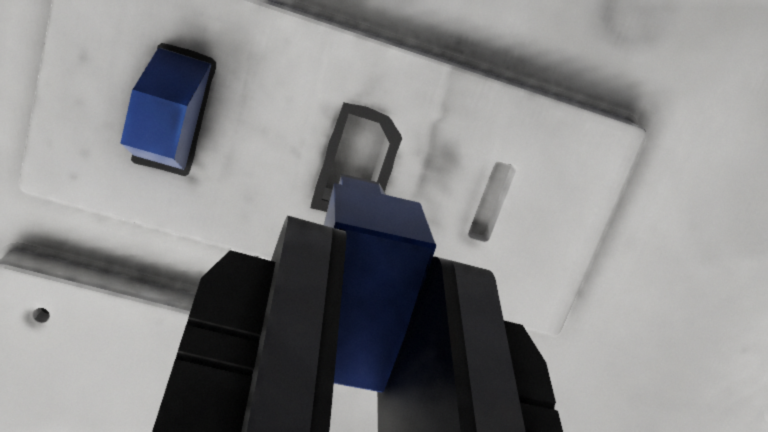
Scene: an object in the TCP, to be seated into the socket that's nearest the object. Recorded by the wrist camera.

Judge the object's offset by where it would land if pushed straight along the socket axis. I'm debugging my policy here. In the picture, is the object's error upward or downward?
Downward
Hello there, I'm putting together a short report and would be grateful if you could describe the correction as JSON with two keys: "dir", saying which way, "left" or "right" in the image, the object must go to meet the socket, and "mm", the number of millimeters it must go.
{"dir": "right", "mm": 1.8}
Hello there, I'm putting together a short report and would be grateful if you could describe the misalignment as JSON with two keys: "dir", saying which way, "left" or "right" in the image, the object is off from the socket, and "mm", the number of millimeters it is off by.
{"dir": "left", "mm": 1.8}
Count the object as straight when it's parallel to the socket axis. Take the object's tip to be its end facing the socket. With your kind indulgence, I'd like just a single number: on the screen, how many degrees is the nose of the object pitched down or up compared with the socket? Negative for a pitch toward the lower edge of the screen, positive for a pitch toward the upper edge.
+2°
